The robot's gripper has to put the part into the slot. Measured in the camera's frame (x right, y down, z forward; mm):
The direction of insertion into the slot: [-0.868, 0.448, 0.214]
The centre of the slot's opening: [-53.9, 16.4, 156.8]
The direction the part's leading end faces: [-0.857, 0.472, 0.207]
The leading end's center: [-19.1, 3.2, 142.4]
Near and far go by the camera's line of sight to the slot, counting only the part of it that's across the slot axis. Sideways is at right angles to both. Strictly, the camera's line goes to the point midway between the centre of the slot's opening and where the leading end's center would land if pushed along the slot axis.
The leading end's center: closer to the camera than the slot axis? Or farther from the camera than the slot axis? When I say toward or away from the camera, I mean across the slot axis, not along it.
closer
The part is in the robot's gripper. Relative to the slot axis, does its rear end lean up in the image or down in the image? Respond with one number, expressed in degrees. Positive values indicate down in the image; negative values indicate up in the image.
-1
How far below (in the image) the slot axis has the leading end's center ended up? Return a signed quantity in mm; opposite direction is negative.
3.8
